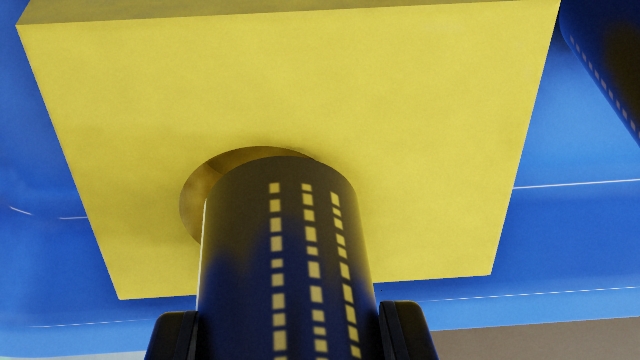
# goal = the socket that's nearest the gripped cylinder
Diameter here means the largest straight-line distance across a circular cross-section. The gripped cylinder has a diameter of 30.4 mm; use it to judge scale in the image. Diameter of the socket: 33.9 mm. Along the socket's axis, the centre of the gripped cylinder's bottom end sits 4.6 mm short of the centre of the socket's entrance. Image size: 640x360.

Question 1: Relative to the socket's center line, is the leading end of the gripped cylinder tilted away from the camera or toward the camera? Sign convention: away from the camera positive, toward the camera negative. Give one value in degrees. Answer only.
-1

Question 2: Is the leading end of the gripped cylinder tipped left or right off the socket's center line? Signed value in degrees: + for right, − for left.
0

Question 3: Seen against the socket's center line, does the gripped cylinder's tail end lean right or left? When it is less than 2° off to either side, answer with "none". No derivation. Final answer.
none

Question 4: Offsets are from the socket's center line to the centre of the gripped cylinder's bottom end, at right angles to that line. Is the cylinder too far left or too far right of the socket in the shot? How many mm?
Right, 4 mm

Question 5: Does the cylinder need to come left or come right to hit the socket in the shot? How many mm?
Left, 4 mm

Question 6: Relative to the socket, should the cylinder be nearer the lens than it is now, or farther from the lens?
Farther
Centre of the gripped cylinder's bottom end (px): [281, 211]
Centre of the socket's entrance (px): [262, 209]
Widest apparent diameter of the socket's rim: 165 px
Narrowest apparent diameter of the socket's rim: 117 px
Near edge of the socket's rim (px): [260, 145]
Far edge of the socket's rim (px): [264, 263]
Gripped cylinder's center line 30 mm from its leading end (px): [288, 342]
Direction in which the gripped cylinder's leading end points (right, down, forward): [-0.08, -0.67, 0.73]
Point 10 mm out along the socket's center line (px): [262, 245]
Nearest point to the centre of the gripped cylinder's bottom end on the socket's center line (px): [262, 225]
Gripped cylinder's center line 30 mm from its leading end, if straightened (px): [286, 341]
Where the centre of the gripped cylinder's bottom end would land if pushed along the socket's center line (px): [281, 195]
